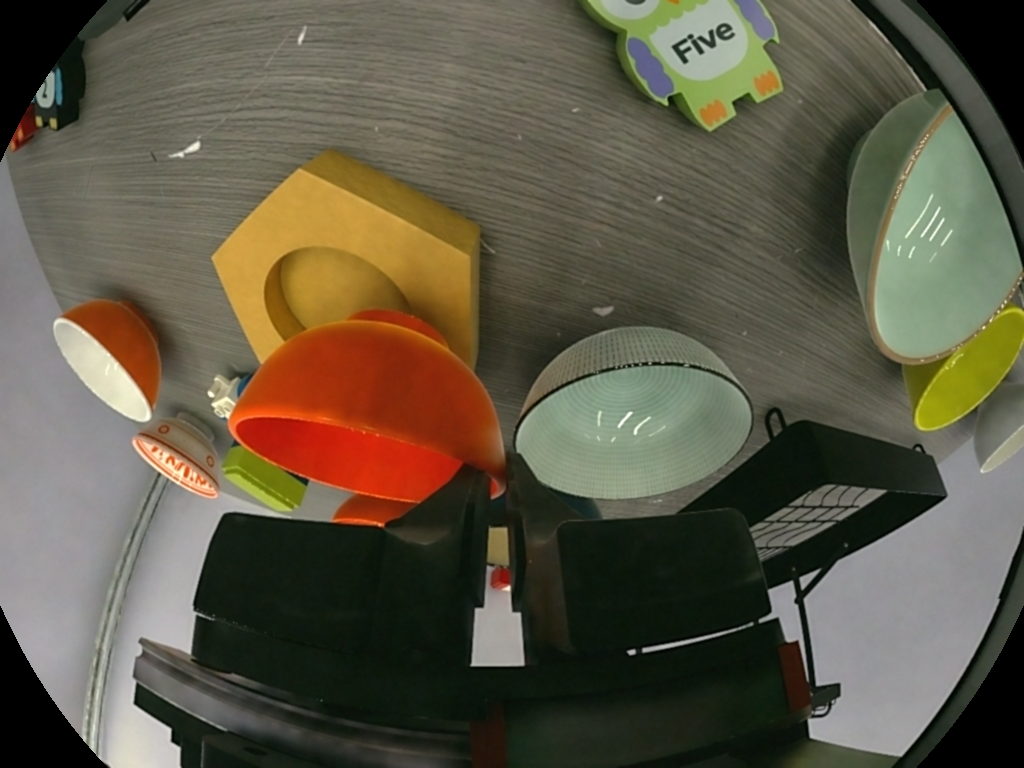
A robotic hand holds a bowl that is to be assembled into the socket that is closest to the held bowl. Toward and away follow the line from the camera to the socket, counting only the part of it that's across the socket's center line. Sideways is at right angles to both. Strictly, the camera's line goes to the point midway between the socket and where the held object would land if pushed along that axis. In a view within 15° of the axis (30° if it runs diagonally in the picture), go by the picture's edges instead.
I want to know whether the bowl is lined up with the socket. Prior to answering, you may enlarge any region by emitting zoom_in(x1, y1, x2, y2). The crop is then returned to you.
zoom_in(100, 60, 630, 590)
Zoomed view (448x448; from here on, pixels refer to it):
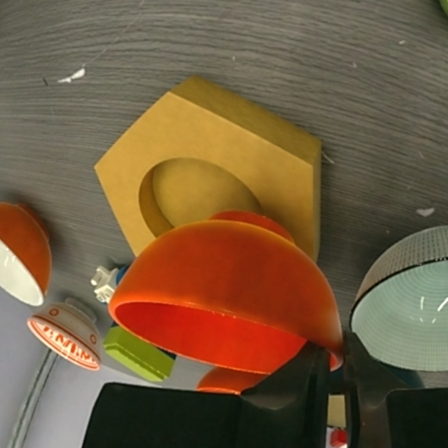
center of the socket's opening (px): (199, 220)
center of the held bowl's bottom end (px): (248, 239)
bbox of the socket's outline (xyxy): [138, 157, 267, 269]
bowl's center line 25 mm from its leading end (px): (237, 281)
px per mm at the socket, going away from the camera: 1.2
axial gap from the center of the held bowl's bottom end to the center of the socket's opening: 5.4 mm
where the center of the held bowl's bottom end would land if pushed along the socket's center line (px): (251, 233)

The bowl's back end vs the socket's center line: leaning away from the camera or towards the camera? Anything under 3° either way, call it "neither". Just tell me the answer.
away

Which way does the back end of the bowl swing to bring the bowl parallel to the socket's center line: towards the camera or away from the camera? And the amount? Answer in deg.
10° towards
